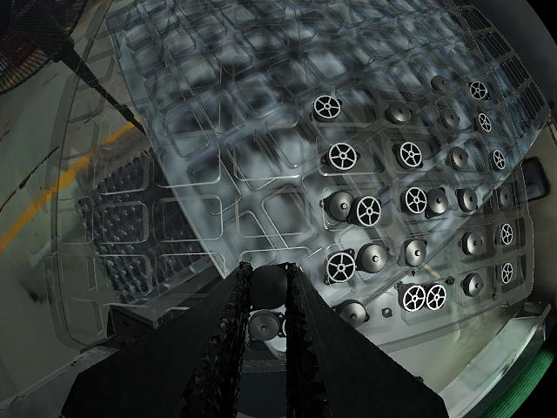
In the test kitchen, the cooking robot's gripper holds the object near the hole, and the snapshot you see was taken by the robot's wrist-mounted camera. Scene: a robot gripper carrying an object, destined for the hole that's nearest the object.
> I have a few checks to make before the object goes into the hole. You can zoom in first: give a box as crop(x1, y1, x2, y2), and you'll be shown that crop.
crop(190, 170, 360, 340)
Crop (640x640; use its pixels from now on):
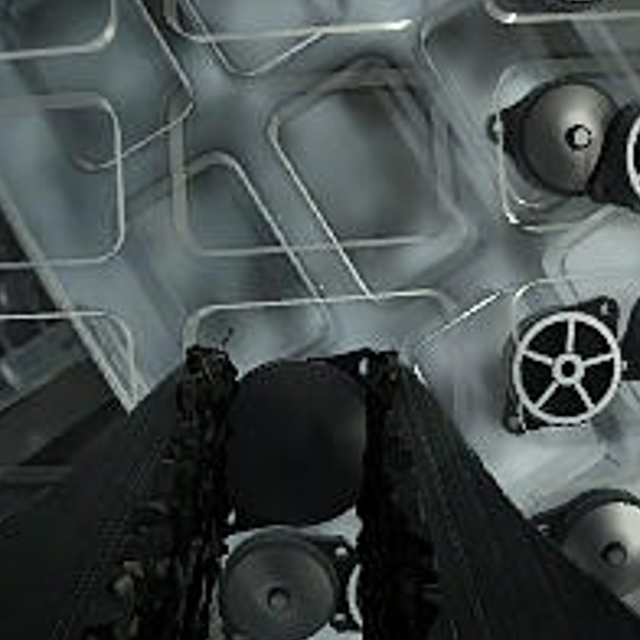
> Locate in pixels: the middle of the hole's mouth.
[326, 387]
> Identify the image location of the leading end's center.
[297, 441]
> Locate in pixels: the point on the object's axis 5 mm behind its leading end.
[297, 443]
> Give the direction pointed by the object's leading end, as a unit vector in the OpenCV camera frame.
[-0.04, 0.26, 0.97]
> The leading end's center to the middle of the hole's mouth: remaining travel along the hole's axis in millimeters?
Can't tell exactly from nearly end-on: about 28 to 42 mm. A look from the side would settle it.
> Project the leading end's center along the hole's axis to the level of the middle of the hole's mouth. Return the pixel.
[299, 398]
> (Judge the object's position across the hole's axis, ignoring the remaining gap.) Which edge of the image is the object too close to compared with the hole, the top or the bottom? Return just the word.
bottom
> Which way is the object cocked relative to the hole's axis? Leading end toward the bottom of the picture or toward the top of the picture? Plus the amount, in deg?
8° down
